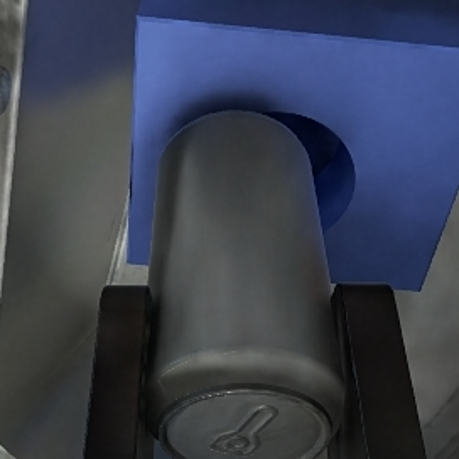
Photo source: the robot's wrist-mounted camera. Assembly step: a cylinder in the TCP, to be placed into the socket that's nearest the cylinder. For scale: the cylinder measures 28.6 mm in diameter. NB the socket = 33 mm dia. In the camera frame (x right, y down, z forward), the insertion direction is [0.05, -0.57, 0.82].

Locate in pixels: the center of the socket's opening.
(271, 185)
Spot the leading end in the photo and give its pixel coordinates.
(233, 168)
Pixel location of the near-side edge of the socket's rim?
(269, 111)
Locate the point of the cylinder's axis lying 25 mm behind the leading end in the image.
(237, 268)
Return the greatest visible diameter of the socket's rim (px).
166 px
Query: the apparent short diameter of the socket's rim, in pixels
136 px
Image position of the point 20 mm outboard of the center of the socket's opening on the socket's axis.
(277, 248)
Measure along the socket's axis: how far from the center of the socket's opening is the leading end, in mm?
5.0 mm
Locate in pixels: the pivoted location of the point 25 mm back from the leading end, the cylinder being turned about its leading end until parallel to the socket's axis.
(233, 253)
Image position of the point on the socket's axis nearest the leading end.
(273, 199)
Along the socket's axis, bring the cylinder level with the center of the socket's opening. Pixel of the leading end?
(233, 154)
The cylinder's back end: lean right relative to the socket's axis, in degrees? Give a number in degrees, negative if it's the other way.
1
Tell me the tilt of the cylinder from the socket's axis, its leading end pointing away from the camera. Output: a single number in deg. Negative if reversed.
-8
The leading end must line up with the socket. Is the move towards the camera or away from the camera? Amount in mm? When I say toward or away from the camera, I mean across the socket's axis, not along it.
Away, 7.6 mm
